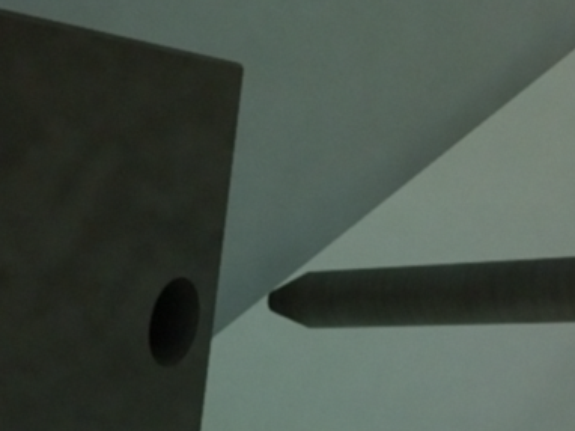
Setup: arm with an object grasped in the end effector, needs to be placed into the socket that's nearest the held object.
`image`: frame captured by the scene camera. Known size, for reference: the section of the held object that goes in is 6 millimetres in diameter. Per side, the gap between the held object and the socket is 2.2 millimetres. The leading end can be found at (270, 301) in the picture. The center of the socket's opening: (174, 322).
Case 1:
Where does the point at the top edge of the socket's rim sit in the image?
(184, 277)
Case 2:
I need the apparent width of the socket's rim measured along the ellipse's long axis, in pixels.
91 px
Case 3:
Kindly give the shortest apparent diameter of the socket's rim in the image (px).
48 px
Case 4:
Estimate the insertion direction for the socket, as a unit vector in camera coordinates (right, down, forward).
[-0.87, -0.23, 0.44]
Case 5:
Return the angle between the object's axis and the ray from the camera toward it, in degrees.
58°
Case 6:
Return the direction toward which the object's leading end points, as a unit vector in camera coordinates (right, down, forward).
[-0.84, -0.02, 0.54]
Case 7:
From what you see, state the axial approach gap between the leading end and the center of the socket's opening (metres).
0.0122 m
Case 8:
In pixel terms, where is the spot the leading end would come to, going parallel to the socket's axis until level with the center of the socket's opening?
(175, 281)
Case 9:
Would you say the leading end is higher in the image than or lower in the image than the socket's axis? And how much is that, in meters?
higher, 0.0045 m
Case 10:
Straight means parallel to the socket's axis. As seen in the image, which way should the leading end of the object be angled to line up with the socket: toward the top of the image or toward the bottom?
top
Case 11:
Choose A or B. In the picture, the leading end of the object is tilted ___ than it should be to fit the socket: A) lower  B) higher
A
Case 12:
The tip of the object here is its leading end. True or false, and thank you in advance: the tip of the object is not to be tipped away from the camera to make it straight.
True
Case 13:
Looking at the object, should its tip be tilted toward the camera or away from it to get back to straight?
toward
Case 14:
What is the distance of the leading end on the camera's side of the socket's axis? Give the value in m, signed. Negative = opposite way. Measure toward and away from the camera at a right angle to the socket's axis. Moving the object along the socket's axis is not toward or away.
+0.0018
